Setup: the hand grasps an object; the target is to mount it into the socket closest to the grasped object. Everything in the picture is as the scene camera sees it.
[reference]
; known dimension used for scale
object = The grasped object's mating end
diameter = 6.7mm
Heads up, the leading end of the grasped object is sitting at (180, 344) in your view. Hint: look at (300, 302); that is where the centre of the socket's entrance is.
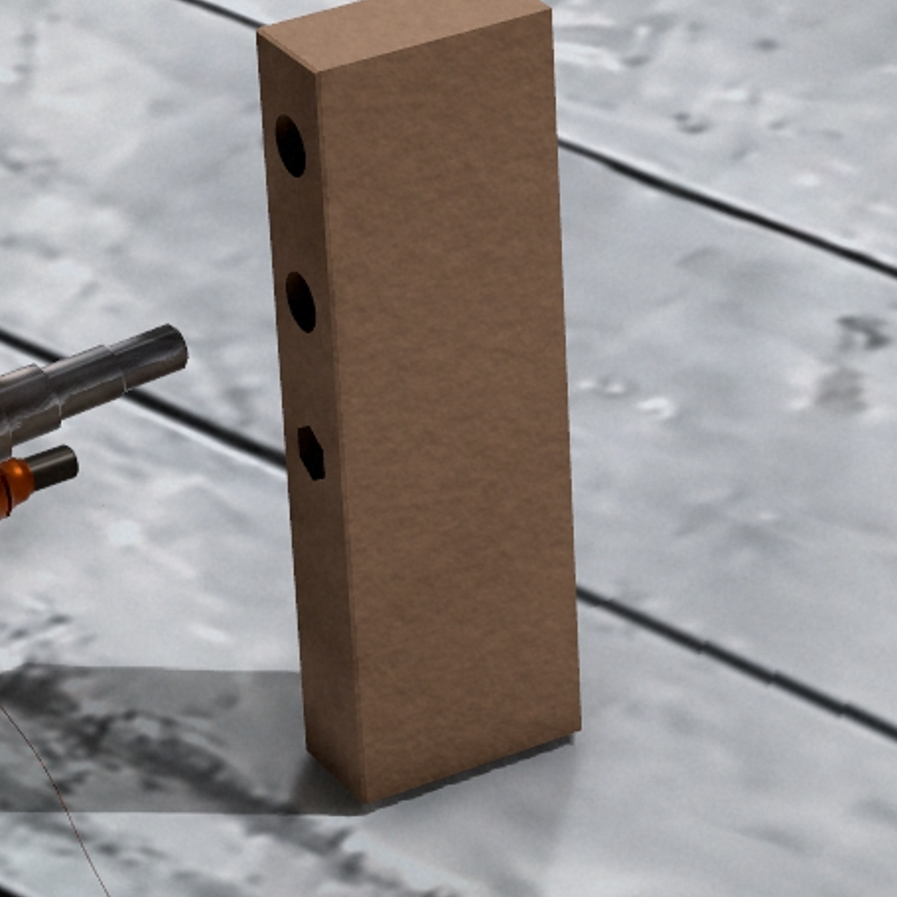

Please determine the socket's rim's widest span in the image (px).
64 px
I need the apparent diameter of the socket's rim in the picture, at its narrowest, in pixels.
25 px
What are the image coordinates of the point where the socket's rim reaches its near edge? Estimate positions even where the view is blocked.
(313, 298)
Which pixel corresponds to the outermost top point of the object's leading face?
(171, 321)
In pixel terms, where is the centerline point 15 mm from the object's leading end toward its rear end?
(66, 388)
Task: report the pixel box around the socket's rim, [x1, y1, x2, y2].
[285, 271, 316, 332]
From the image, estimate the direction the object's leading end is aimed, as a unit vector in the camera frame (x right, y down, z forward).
[0.87, -0.34, 0.37]
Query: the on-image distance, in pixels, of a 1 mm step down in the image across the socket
8.4
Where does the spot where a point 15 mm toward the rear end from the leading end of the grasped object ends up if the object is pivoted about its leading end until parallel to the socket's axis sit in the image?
(65, 378)
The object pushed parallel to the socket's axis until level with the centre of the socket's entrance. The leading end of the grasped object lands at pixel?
(287, 312)
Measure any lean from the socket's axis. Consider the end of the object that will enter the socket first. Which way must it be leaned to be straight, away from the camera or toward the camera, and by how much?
Away from the camera, 4°
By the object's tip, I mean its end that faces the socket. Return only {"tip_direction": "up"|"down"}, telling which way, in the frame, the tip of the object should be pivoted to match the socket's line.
{"tip_direction": "down"}
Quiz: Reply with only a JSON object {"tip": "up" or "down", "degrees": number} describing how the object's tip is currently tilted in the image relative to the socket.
{"tip": "up", "degrees": 5}
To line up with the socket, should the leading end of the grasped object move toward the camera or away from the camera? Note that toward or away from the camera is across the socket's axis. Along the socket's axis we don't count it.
Toward
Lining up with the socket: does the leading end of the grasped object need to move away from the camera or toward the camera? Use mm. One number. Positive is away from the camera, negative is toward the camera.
-4.8
